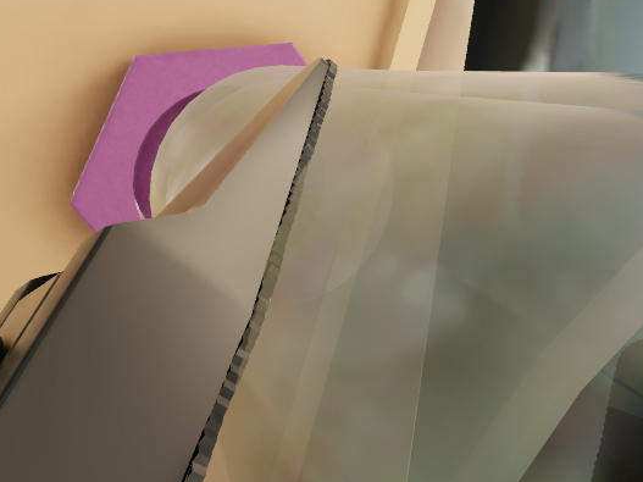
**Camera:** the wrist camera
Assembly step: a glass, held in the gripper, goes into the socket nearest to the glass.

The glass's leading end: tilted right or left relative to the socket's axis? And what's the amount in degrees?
0.9° left
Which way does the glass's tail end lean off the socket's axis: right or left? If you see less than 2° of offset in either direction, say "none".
none
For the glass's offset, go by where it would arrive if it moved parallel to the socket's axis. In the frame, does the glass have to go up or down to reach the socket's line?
It has to go down in the frame.
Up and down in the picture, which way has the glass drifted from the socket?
Up
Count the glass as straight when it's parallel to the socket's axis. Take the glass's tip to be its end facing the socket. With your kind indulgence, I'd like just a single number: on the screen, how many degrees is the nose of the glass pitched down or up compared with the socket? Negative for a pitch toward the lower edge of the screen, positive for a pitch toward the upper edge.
+3.0°
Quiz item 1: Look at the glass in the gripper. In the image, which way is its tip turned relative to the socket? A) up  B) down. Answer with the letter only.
A
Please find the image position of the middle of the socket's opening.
x=233, y=180
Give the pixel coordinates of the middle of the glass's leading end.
x=280, y=190
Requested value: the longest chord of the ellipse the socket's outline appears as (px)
193
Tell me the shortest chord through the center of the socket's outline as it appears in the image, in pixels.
185
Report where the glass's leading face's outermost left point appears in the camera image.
x=149, y=198
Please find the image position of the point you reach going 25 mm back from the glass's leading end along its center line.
x=309, y=215
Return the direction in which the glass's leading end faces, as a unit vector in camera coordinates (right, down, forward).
[-0.37, -0.14, 0.92]
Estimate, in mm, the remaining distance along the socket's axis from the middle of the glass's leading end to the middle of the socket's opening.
Hard to tell when looking along the axis: about 59 to 84 mm. A look from the side would settle it.
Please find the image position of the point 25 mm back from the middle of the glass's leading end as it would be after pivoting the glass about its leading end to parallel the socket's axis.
x=307, y=209
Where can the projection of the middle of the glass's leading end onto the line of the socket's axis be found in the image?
x=284, y=224
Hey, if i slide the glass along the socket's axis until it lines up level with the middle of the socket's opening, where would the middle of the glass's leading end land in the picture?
x=230, y=156
